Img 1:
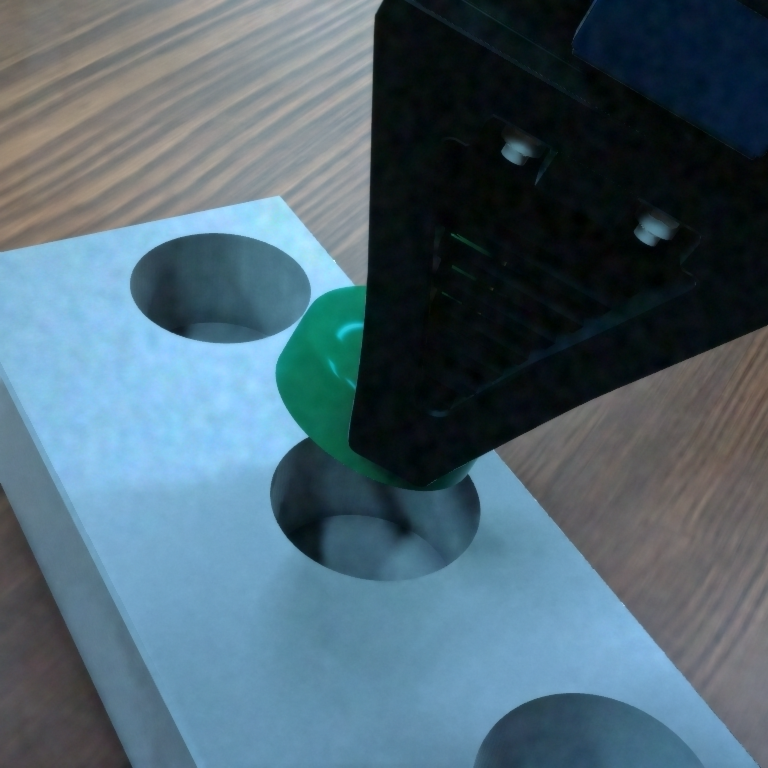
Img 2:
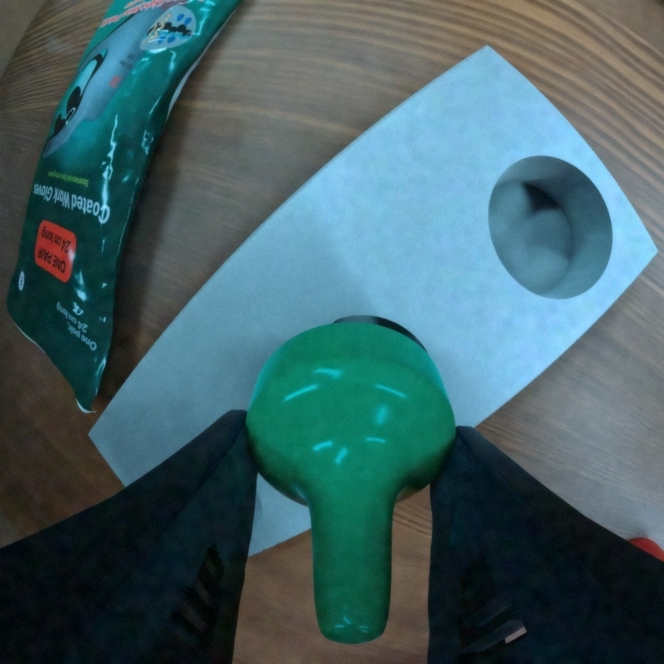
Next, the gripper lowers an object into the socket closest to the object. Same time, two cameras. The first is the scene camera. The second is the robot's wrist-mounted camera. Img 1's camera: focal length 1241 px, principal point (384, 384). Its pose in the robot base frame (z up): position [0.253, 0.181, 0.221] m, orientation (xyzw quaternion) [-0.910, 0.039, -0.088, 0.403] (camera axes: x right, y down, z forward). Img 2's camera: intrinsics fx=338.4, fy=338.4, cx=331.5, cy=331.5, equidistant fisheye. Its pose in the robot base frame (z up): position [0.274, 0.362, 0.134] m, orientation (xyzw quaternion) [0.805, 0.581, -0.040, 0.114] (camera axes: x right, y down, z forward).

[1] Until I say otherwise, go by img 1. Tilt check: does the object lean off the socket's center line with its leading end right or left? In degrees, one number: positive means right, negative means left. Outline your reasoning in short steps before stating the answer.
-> Leading end at (376, 410)
20 mm back along its center line: (427, 330)
If it were straight, that would be at (390, 327)
The difference has a component of 37.0 px right
At about 5.7 px/mm, that's 37.0 / 5.7 = 6.5 mm
Its tail end leans asin(6.5 / 20) = 19° that way, so its leading end points left
=> -19
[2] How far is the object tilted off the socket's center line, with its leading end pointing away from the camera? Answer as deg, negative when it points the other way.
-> -8
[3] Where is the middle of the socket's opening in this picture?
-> (376, 497)
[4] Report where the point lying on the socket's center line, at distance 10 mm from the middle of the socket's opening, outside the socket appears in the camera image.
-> (382, 462)
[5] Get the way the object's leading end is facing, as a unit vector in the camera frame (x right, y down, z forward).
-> [-0.46, 0.72, 0.52]
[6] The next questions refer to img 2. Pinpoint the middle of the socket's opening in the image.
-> (362, 389)
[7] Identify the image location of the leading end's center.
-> (349, 407)
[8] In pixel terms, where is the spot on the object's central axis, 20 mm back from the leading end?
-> (350, 480)
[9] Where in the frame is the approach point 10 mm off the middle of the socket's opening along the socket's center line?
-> (358, 400)
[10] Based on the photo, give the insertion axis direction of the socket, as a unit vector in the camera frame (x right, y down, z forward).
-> [0.20, -0.14, 0.97]
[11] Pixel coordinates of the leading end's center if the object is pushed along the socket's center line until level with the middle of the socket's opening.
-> (361, 379)
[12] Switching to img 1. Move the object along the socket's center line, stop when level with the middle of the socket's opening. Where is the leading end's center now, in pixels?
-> (361, 495)
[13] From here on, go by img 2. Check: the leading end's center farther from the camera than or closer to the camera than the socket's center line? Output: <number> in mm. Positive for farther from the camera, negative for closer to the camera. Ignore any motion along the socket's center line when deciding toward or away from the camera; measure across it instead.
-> -2.6
